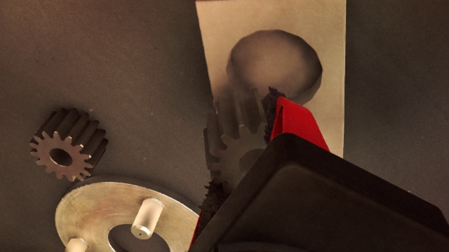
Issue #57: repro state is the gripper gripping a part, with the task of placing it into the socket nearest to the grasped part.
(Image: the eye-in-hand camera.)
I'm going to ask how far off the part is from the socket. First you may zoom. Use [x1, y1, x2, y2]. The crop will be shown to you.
[130, 0, 380, 250]
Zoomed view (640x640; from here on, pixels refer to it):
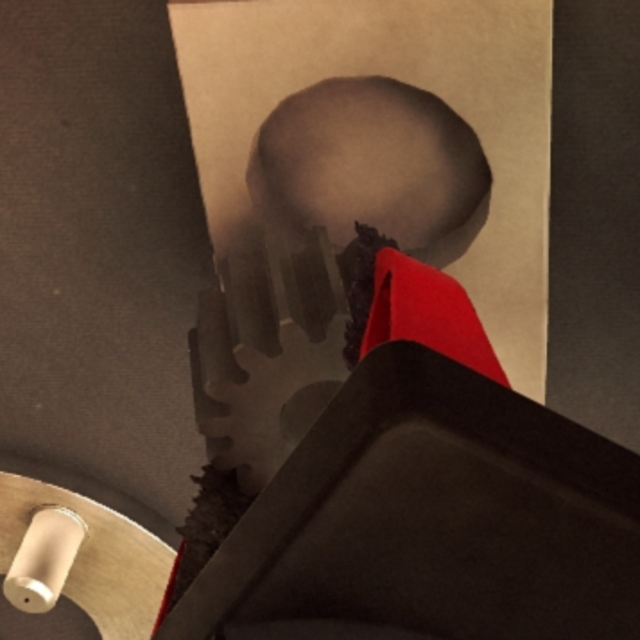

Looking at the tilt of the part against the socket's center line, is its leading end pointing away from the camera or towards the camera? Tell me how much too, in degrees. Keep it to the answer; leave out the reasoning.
away, 5 degrees

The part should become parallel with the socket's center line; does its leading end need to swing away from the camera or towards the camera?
towards

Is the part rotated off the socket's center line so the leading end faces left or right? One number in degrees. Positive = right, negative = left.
-17

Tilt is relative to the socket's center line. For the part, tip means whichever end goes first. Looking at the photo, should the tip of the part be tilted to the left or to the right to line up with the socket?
To the right.

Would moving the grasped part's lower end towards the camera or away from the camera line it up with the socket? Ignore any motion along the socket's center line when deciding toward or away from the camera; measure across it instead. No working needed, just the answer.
towards

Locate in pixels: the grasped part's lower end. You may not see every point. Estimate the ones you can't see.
(306, 325)

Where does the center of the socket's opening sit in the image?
(366, 187)

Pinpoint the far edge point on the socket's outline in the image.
(340, 282)

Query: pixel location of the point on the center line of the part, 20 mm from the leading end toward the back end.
(322, 397)

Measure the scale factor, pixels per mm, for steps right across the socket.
5.6

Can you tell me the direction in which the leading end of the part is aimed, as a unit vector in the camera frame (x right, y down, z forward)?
[-0.09, -0.59, 0.80]

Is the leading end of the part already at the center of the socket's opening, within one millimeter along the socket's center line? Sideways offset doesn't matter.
no

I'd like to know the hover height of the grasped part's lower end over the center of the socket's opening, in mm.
17.8 mm

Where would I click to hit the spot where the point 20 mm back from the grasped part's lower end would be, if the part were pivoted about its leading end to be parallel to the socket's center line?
(286, 400)

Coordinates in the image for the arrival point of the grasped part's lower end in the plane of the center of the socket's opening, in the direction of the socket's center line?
(322, 267)

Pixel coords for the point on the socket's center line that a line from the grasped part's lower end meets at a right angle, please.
(352, 243)
